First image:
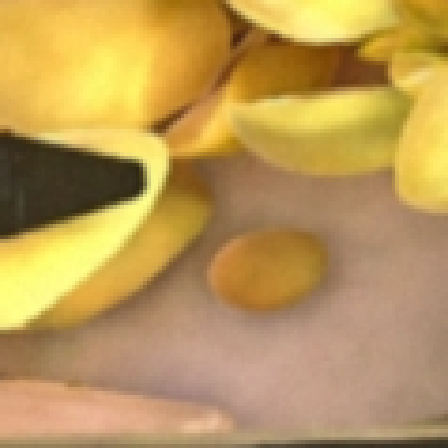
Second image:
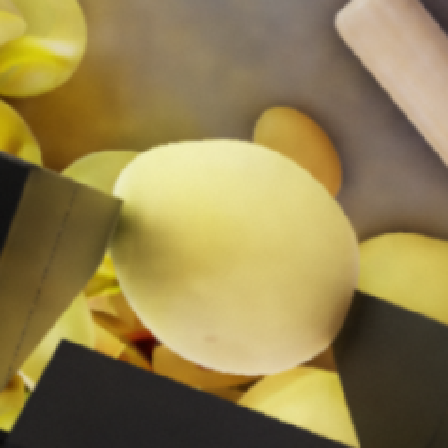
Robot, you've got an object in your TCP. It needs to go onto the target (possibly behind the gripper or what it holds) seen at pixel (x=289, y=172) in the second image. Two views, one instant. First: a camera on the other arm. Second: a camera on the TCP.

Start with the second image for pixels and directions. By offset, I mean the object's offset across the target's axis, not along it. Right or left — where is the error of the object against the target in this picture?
Left
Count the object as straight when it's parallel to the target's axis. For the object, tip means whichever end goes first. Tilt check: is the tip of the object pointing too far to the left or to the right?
left
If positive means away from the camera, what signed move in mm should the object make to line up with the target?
+4.0 mm
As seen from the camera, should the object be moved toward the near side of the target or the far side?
far
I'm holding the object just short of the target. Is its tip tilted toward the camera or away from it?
Toward the camera.
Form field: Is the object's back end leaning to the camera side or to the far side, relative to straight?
The back end leans 8° to the far side.
